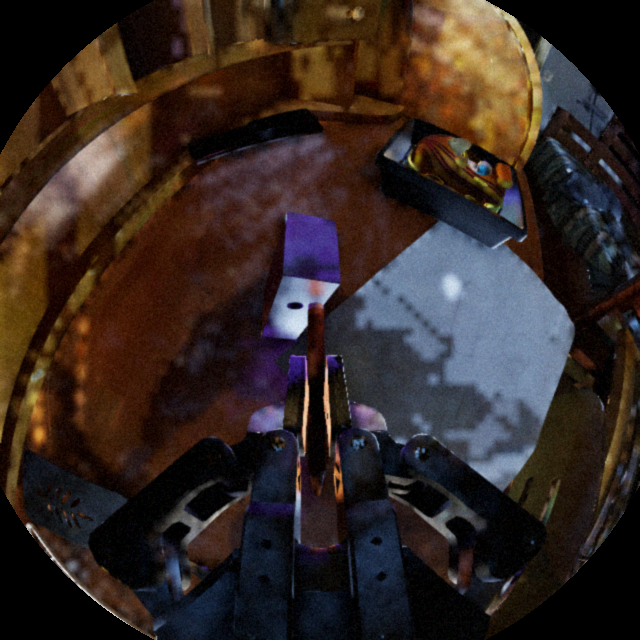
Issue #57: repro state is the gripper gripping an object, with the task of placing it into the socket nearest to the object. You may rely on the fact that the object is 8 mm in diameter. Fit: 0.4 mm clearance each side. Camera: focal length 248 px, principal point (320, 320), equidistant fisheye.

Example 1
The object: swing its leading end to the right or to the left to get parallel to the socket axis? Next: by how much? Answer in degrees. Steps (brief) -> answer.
Leading end at (315, 304)
50 mm back along its center line: (316, 408)
If it were straight, that would be at (318, 408)
The difference has a component of 1.5 px to the left
At about 2.25 px/mm, that's 1.5 / 2.25 = 0.7 mm
Its tail end leans asin(0.7 / 50) = 1° that way, so its leading end points to the right
Answer: 1 deg left

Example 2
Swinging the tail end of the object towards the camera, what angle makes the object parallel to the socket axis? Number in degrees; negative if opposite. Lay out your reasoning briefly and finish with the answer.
If it were straight, the object would be seen about 64° from end-on
It's seen about 68° from end-on
Its tail end leans 68 - 64 = 4° further from the camera, so its leading end points nearer to the camera
Answer: 4

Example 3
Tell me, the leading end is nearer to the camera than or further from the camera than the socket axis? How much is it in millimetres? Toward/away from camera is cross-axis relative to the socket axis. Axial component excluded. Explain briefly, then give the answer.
Leading end at (315, 304), socket at (295, 305)
Gap along the axis ≈ 2.2 mm
Pushed straight in, it lands at (315, 300)
Its miss has a component of 5.0 px nearer to the camera
Scale that way ≈ 0.86 px/mm
Offset = 5.0 / 0.86 = 5.8 mm
Answer: 5.8 mm nearer

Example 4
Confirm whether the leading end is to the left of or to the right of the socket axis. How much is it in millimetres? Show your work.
Leading end at (315, 304), socket at (295, 305)
Gap along the axis ≈ 2.2 mm
Pushed straight in, it lands at (315, 300)
Its miss has a component of 20.4 px to the right
Scale that way ≈ 1.96 px/mm
Offset = 20.4 / 1.96 = 10.4 mm
Answer: 10.4 mm right
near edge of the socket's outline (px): (294, 302)
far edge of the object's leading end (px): (315, 307)
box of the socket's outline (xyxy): [286, 302, 303, 309]
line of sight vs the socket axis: 65 deg
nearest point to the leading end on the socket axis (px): (295, 309)
